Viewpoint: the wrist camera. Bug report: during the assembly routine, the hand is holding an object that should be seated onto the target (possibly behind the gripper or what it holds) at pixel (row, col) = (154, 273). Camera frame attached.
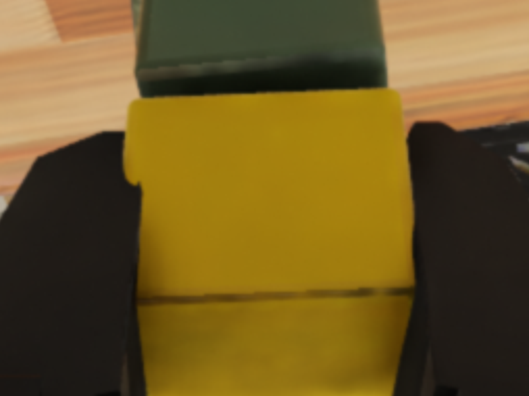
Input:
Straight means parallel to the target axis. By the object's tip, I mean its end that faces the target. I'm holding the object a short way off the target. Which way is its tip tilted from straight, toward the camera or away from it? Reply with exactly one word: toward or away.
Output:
toward
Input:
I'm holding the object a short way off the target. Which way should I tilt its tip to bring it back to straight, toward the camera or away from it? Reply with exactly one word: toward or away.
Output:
away
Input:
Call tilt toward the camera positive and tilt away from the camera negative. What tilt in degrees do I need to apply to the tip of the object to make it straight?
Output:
-6°
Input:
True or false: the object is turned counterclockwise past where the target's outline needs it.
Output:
False
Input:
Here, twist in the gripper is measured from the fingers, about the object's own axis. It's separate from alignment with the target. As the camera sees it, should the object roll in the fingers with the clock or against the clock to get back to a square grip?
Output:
with the clock
